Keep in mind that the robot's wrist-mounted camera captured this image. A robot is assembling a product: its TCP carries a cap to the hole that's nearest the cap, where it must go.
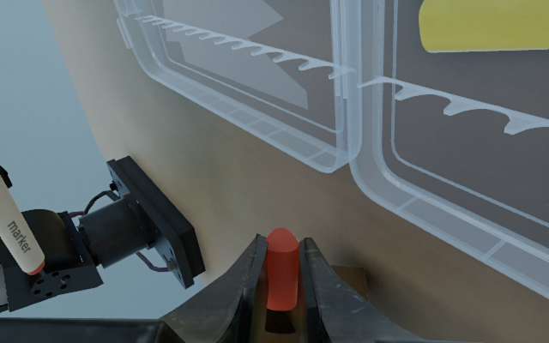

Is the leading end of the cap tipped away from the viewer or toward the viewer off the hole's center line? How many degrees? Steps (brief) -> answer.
If it were straight, the cap would be seen about 25° from end-on
It's seen about 35° from end-on
Its back end leans 35 - 25 = 10° away from the viewer, so its leading end points toward the viewer
Answer: toward, 10°

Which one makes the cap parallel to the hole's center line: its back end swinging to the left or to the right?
right

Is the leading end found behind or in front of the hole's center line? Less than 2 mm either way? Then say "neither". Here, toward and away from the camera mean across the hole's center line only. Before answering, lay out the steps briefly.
Leading end at [280, 298], hole at [280, 313]
Gap along the axis ≈ 6.3 mm
Pushed straight in, it lands at [278, 304]
Its miss has a component of 7.4 px away from the viewer
Scale that way ≈ 2.44 px/mm
Offset = 7.4 / 2.44 = 3.0 mm
Answer: behind

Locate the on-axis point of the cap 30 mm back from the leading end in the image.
[281, 245]

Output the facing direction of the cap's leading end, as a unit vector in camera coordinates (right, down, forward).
[0.00, 0.79, 0.61]

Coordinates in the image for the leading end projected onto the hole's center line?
[281, 306]
